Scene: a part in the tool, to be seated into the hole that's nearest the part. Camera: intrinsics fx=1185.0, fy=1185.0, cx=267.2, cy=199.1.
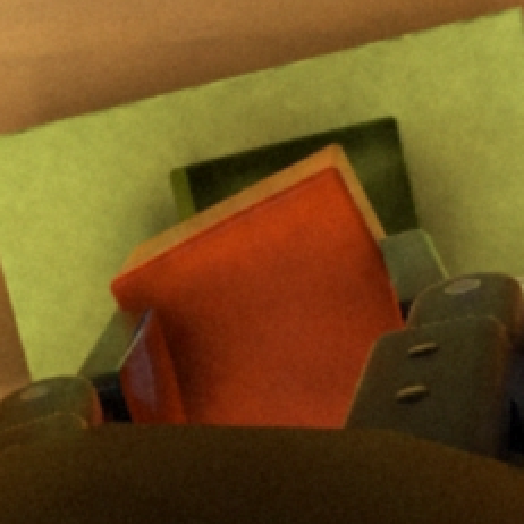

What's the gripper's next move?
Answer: Roll the part 14° clockwise, as seen from its rear end. Shift the part 3.2 mm to the right and 6.1 mm toward the top of the picture. Then slide it straight in.

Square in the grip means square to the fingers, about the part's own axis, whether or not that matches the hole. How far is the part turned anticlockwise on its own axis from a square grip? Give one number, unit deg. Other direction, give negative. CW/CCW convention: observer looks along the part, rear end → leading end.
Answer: 13

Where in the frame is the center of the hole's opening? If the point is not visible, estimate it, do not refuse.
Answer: (307,255)

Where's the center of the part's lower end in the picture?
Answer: (287,293)

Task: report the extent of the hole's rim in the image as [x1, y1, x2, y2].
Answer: [165, 114, 448, 389]

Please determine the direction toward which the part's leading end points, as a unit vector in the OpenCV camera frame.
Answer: [0.05, -0.15, 0.99]

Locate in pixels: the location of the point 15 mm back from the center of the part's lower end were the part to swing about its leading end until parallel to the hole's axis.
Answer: (280,312)

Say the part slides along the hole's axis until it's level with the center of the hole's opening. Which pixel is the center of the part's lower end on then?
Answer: (287,291)

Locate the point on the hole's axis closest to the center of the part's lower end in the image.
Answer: (306,256)

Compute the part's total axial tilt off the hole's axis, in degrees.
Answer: 3
